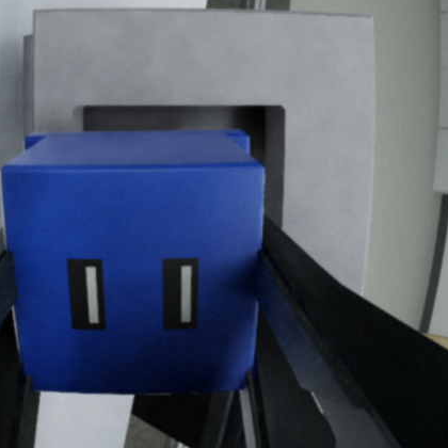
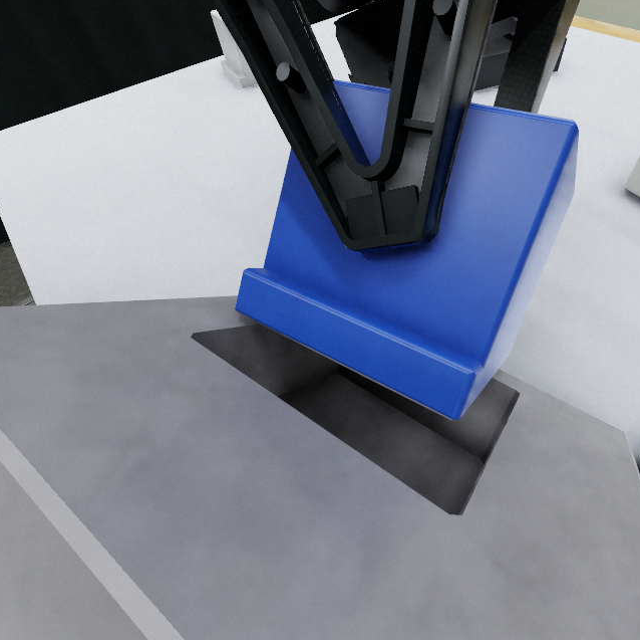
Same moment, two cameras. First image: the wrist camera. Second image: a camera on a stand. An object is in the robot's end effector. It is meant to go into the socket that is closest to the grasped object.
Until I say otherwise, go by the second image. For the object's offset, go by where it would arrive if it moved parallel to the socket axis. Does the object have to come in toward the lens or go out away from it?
in
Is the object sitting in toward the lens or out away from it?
out
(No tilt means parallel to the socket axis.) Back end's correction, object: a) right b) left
a
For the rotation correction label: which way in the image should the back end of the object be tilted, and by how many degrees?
Right, 3°
